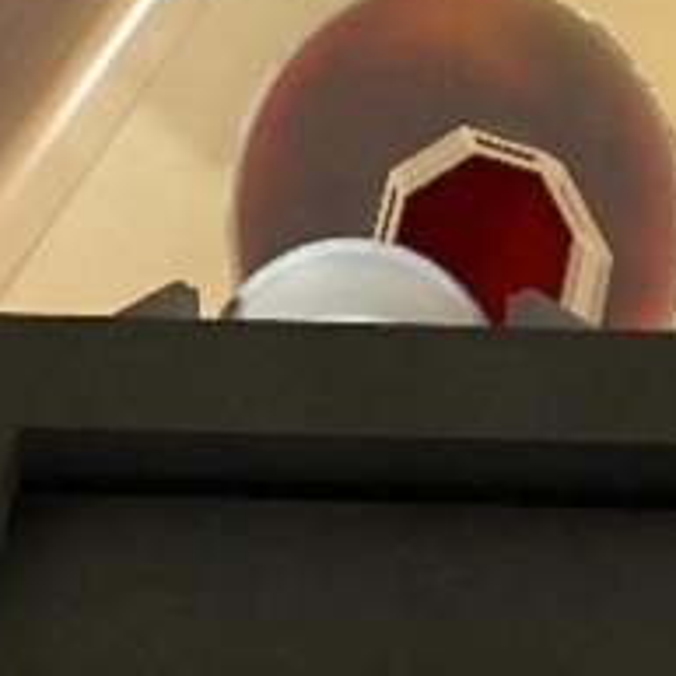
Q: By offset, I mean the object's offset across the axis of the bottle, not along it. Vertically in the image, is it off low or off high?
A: Low

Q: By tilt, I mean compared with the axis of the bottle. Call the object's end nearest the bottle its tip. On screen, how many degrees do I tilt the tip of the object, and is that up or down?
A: 8.4°, down

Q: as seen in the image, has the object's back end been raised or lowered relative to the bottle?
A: it's been lowered.

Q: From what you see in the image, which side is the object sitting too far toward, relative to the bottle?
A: The left
